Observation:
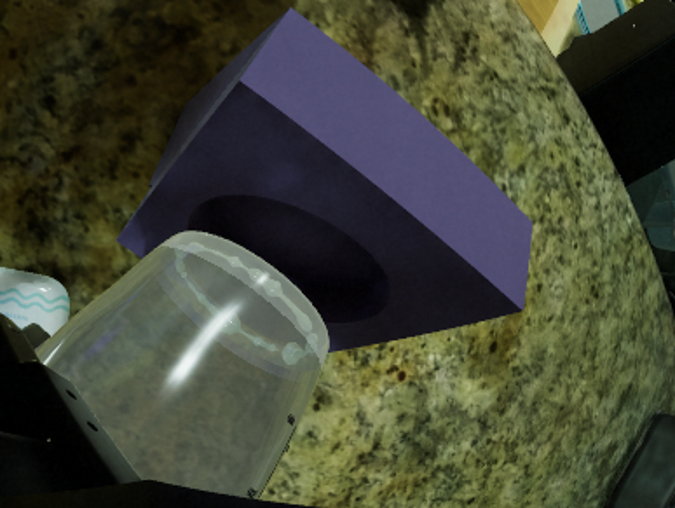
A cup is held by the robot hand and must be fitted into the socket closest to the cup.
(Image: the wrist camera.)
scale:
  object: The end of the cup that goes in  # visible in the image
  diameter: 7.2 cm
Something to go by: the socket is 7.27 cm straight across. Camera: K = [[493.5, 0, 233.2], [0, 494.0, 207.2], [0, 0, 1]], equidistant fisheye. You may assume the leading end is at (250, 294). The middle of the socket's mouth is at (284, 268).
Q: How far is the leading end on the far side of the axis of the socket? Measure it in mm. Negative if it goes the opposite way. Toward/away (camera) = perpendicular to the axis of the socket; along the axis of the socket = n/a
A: 11
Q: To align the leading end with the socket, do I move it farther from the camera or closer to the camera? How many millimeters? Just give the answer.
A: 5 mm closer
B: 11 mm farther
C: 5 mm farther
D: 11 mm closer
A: D
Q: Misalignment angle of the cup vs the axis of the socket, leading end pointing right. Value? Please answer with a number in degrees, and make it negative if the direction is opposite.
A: 11
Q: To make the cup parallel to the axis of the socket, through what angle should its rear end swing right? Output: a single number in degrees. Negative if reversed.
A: 11
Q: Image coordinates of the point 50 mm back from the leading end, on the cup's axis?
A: (161, 408)
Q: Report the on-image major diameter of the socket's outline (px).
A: 216 px
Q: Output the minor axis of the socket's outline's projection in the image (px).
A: 101 px
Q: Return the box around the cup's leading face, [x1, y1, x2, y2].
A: [178, 228, 330, 350]
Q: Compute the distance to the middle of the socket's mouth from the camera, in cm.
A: 16.8 cm
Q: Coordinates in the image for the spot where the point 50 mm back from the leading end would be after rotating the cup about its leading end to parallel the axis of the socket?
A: (186, 423)
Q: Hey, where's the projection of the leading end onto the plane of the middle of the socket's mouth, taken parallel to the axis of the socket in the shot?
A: (261, 272)
